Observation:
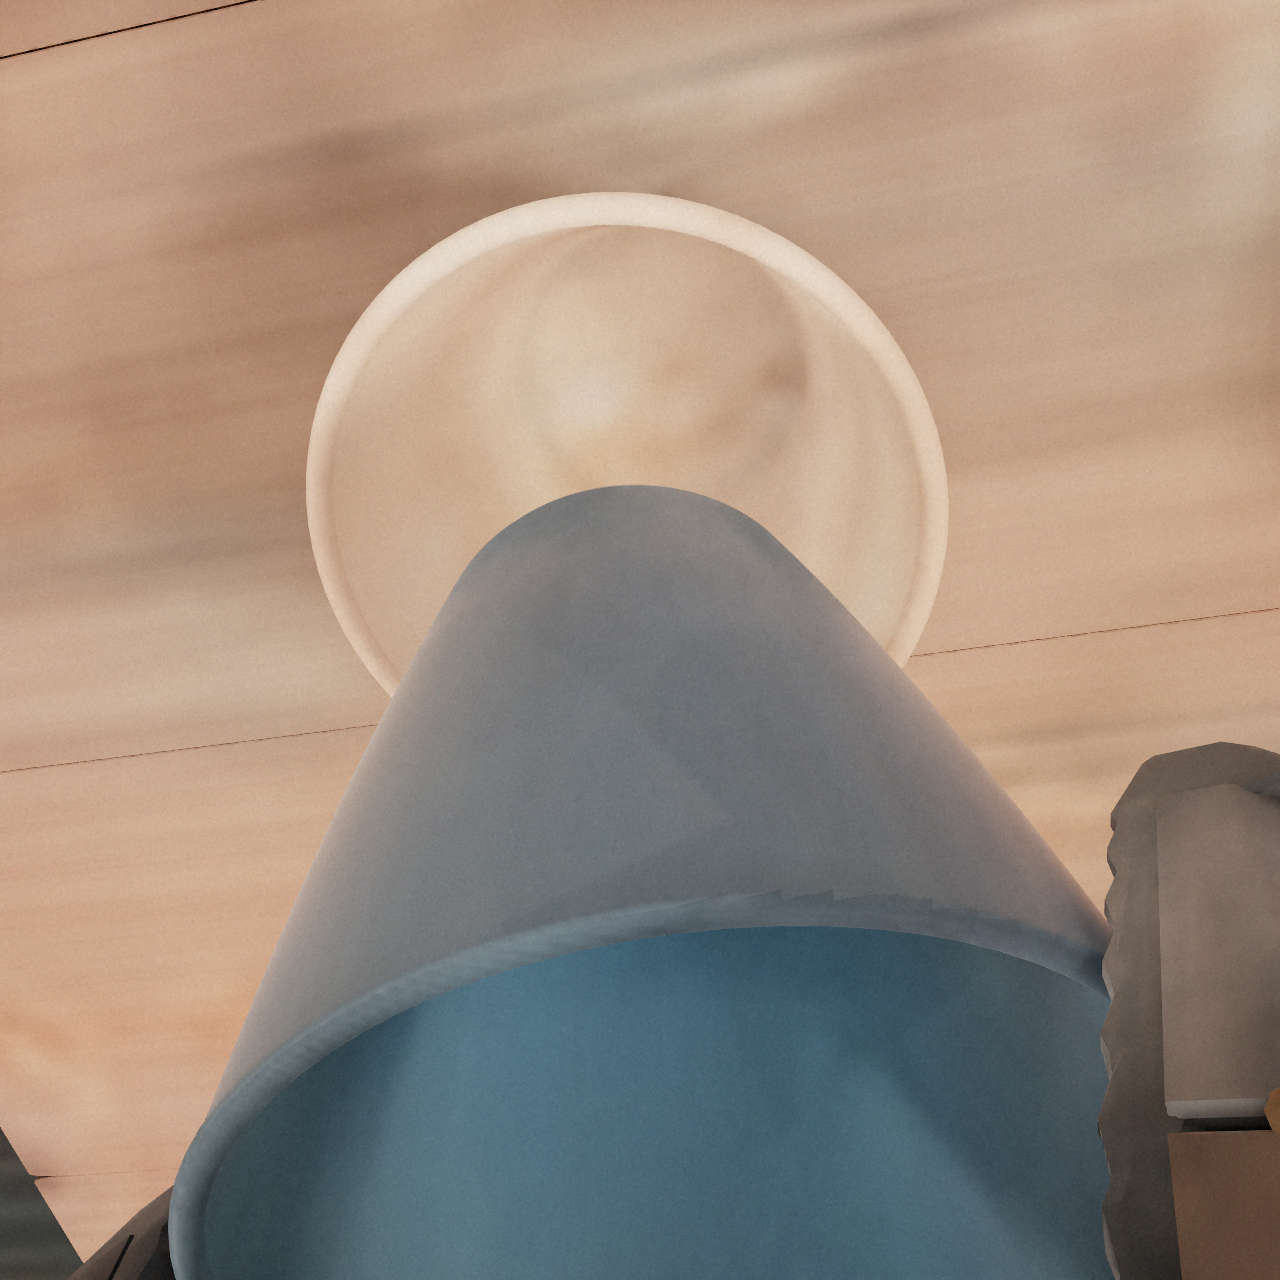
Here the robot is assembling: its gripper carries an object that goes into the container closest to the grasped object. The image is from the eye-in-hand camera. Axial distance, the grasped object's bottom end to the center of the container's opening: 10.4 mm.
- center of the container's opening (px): (620, 541)
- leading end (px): (627, 637)
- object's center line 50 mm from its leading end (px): (668, 931)
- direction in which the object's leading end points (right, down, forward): [-0.09, -0.59, 0.80]
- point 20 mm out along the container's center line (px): (605, 605)
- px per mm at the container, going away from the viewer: 6.7
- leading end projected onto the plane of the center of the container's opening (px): (634, 603)

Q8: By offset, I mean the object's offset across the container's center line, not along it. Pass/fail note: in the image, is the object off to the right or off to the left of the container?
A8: Off to the right

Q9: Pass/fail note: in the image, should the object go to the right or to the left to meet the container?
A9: To the left

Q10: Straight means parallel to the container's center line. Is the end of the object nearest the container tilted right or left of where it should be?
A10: left

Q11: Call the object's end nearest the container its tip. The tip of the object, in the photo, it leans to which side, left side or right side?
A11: left

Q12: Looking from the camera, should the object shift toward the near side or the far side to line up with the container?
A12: Near side

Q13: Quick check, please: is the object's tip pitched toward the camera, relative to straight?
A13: Yes

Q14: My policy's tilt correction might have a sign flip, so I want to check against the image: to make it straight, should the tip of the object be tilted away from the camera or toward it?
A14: The tip should be tilted away from the camera.
